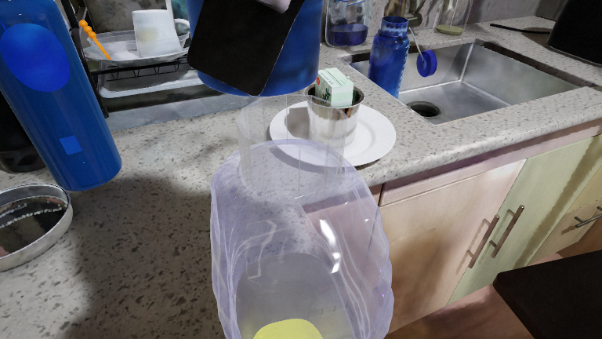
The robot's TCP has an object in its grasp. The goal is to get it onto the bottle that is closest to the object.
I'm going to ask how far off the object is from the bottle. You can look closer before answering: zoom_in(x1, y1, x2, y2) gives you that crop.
zoom_in(130, 0, 420, 290)
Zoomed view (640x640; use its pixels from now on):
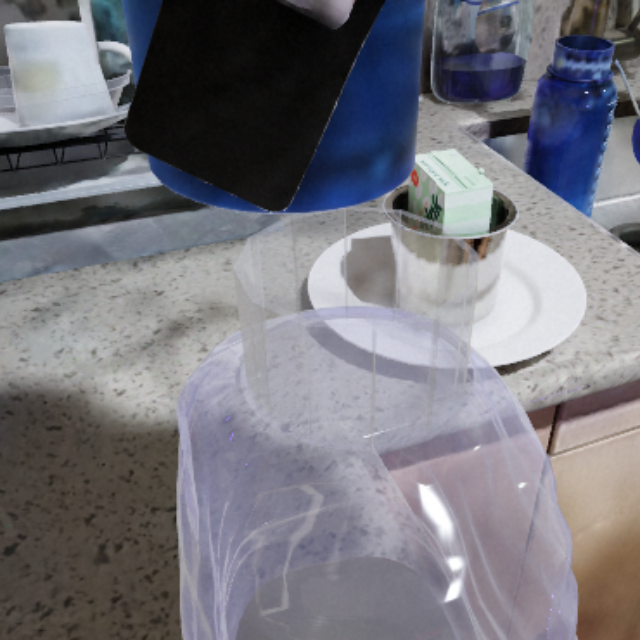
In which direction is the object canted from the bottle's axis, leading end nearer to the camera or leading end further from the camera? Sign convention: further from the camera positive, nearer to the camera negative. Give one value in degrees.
-1
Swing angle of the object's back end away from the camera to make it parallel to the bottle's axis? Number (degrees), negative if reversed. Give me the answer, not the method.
-1
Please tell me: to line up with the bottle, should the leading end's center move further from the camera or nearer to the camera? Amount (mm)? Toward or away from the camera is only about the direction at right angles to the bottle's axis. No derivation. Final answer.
19.3 mm nearer
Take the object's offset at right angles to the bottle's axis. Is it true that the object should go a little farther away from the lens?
No
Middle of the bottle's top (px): (358, 260)
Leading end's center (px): (285, 162)
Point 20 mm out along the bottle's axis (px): (358, 125)
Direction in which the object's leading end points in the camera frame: [-0.03, 0.79, 0.61]
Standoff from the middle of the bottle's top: 7.0 mm
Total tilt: 1°
